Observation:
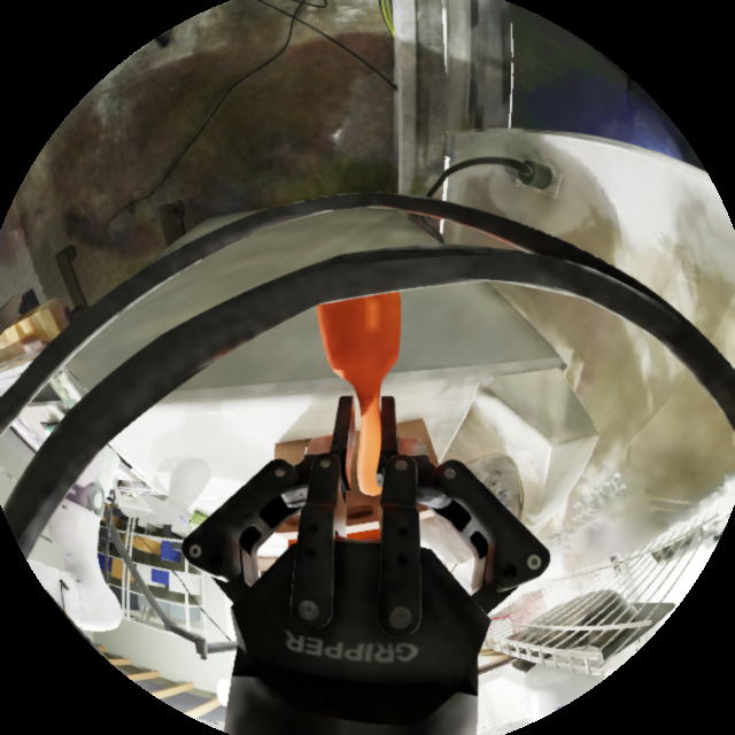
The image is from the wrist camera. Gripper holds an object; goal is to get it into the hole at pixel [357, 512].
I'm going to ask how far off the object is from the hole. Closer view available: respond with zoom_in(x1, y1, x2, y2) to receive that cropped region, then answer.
zoom_in(330, 420, 450, 540)
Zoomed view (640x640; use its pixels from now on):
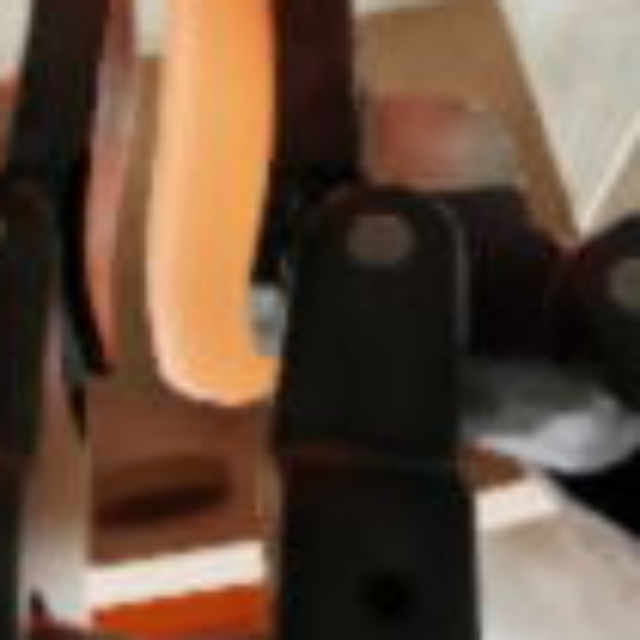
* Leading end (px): [239, 384]
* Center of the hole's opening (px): [147, 491]
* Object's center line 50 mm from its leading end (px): [222, 187]
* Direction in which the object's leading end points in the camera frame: [0.06, 0.82, 0.57]
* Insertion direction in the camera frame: [0.07, 0.71, 0.70]
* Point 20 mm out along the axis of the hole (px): [133, 456]
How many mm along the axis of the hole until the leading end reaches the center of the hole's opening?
Can't tell exactly from this far: about 0 to 20 mm. A closer look would settle it.
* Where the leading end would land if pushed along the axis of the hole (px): [243, 413]
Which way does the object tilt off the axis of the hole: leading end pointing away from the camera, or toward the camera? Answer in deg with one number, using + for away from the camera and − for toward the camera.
-9.6
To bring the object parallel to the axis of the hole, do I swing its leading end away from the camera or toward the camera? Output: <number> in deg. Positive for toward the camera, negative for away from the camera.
-9.6
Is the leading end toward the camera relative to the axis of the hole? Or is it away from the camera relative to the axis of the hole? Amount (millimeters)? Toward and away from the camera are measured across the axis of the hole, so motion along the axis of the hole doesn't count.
Away, 8.9 mm
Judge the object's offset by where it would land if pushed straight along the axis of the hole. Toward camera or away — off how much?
8.9 mm away from the camera.
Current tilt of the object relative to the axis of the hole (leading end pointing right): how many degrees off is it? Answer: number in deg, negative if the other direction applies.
-2.5
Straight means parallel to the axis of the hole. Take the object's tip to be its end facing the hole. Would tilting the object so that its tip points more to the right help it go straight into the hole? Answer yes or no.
yes
